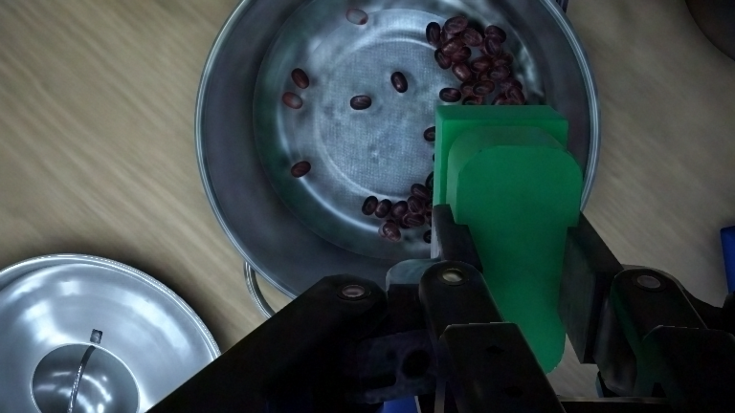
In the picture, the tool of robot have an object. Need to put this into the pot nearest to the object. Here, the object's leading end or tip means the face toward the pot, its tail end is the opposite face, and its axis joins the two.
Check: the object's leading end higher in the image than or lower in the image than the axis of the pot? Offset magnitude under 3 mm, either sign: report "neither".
Lower
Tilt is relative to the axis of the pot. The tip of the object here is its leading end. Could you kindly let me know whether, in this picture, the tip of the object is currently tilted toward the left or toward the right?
The tip is tilted toward the left.
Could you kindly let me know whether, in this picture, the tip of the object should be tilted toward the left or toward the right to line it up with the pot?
The tip should be tilted toward the right.
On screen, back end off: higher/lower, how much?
Lower, 5°
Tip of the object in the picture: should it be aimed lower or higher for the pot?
lower
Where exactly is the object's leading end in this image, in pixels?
[486, 213]
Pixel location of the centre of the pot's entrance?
[393, 143]
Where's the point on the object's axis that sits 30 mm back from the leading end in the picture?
[506, 255]
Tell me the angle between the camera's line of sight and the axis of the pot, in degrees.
9°
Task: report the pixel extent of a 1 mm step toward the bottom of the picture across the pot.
3.3
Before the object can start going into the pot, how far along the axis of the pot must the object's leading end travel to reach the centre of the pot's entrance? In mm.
Unclear from nearly end-on: probably 5 to 26 mm. A side view would settle it.
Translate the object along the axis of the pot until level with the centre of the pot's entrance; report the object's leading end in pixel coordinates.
[483, 204]
